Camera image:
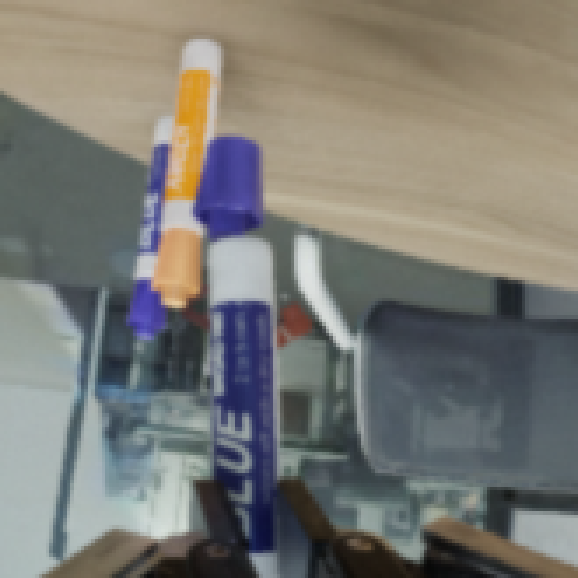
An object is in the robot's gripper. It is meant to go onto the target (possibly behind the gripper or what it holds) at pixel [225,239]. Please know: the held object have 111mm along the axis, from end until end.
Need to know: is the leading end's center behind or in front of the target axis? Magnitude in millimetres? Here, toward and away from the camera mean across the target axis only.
Unclear from this view: probably between 9.0 mm in front and 3.0 mm behind. A closer look or another angle would help.
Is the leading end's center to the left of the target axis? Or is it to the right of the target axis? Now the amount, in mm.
4.0 mm right
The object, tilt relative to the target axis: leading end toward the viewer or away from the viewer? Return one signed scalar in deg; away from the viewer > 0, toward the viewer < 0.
2
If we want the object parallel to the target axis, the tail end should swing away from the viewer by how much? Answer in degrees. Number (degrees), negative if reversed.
2
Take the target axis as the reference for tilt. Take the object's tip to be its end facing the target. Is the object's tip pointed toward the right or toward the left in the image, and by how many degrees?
Toward the left, 7°
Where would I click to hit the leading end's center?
(239, 248)
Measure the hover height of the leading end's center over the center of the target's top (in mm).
2.2
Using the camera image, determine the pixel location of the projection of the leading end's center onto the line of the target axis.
(225, 246)
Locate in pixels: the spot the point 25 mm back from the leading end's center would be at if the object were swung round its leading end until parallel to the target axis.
(230, 337)
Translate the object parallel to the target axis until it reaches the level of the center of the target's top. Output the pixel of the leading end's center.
(240, 240)
